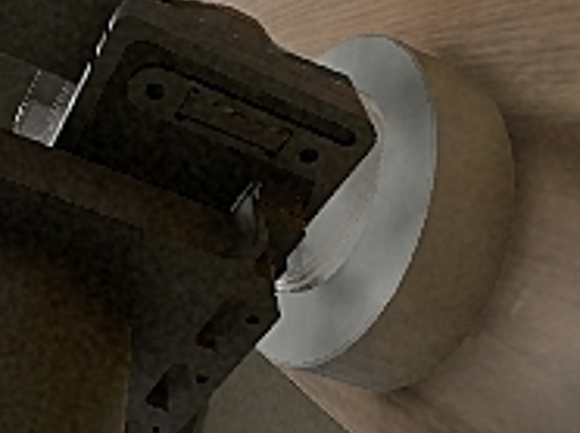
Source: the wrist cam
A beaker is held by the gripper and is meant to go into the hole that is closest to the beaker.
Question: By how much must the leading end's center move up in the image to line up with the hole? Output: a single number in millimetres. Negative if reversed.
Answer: 1.2

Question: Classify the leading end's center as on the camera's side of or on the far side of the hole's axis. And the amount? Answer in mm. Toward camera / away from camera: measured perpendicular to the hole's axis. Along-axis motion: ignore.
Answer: Unclear from this view: probably between 26.0 mm to the camera's side and 16.0 mm to the camera's side. I'd look again from closer, or from another side.

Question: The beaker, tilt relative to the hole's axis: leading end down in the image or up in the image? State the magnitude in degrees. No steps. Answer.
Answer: Down, 8°

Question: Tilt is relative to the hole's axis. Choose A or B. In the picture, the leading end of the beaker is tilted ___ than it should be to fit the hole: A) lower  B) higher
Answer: A

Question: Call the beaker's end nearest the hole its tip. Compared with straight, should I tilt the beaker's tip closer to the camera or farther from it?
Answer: Farther from the camera.

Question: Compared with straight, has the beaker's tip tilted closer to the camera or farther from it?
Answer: Closer to the camera.

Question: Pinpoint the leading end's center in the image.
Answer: (324, 193)

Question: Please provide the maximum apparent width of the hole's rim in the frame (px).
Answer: 209 px

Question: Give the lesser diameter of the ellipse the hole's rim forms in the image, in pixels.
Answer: 107 px

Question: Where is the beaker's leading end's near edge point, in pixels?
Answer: (368, 207)

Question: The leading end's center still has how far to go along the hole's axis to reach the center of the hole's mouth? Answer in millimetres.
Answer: 7.4 mm

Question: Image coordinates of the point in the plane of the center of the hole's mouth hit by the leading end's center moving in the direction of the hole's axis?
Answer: (343, 201)
